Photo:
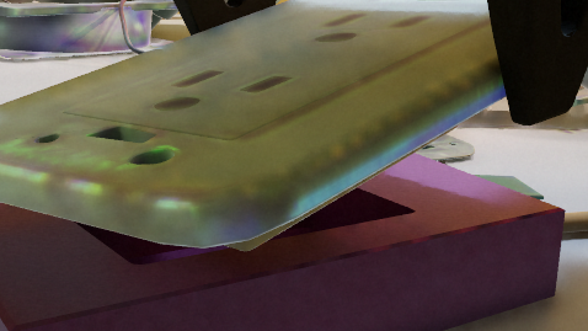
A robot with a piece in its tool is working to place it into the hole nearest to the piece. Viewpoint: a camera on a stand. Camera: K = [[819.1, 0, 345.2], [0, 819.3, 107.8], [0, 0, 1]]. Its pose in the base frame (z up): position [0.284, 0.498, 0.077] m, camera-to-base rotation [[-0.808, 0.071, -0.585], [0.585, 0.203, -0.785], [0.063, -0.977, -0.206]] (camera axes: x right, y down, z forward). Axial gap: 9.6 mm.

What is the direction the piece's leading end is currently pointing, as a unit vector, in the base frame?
[-0.25, 0.02, -0.97]
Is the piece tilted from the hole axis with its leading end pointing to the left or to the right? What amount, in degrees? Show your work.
Leading end at [303, 171]
20 mm back along its center line: [285, 75]
If it were straight, that would be at [309, 71]
The difference has a component of 23.6 px to the left
At about 5.26 px/mm, that's 23.6 / 5.26 = 4.5 mm
Its back end leans asin(4.5 / 20) = 13° that way, so its leading end points to the right
Answer: 13° right
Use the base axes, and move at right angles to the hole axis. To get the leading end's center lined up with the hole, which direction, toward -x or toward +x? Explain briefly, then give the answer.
Move to the right ≈ -12.2 mm, along [-0.85, 0.53, 0.00]
Move further from the camera ≈ 4.6 mm, along [-0.53, -0.85, 0.00]
x: -12.2 × -0.85 + 4.6 × -0.53 = 7.9 mm
Answer: +x
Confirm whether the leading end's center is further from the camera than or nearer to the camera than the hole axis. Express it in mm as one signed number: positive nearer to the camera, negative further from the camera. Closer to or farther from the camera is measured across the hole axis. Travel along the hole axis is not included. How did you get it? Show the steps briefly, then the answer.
Leading end at [303, 171], hole at [240, 208]
Gap along the axis ≈ 9.6 mm
Pushed straight in, it lands at [301, 218]
Its miss has a component of 7.6 px nearer to the camera
Scale that way ≈ 1.67 px/mm
Offset = 7.6 / 1.67 = 4.6 mm
Answer: 4.6
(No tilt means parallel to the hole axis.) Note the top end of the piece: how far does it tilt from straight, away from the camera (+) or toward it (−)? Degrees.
-7°
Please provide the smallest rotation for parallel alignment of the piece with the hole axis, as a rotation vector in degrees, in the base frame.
[-1, -15, 0]
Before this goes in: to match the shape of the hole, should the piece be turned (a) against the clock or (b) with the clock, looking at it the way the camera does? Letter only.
b
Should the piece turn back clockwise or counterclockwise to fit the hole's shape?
clockwise
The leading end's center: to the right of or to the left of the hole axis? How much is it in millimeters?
12.2 mm right
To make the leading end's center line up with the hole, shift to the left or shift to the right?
Left
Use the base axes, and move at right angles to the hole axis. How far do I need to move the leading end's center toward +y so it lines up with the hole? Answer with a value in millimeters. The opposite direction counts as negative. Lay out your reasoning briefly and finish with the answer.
Move to the right ≈ -12.2 mm, along [-0.85, 0.53, 0.00]
Move further from the camera ≈ 4.6 mm, along [-0.53, -0.85, 0.00]
y: -12.2 × 0.53 + 4.6 × -0.85 = -10.4 mm
Answer: -10.4
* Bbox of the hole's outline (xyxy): [54, 172, 415, 261]
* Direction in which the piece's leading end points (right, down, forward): [0.15, 0.93, 0.33]
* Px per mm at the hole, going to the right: 4.9
